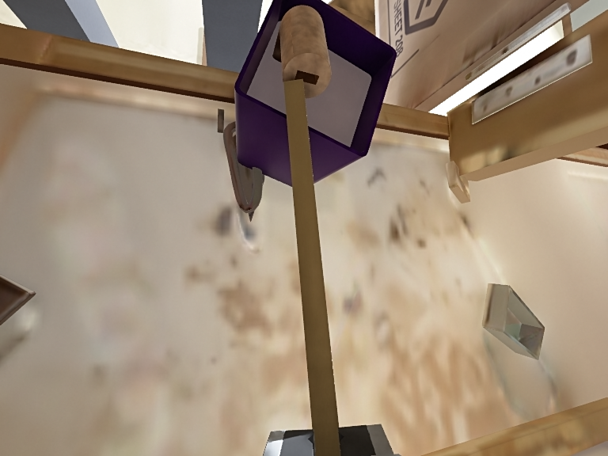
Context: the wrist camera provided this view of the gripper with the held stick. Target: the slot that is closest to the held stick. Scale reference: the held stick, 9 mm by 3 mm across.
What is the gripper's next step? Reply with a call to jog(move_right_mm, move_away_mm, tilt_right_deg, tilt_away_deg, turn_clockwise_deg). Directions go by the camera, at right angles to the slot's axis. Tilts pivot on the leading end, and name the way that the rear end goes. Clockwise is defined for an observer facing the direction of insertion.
jog(6.4, 0.1, 0, -10, 24)
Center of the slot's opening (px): (307, 77)
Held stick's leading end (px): (293, 82)
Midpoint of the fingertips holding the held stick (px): (328, 448)
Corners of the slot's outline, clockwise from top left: (297, 70), (319, 75), (315, 84), (294, 79)
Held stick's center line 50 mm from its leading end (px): (302, 182)
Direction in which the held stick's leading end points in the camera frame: [-0.09, -0.97, 0.23]
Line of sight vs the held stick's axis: 47°
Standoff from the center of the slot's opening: 2.4 mm
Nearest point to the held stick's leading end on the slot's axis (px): (307, 81)
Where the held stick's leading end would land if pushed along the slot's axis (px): (293, 79)
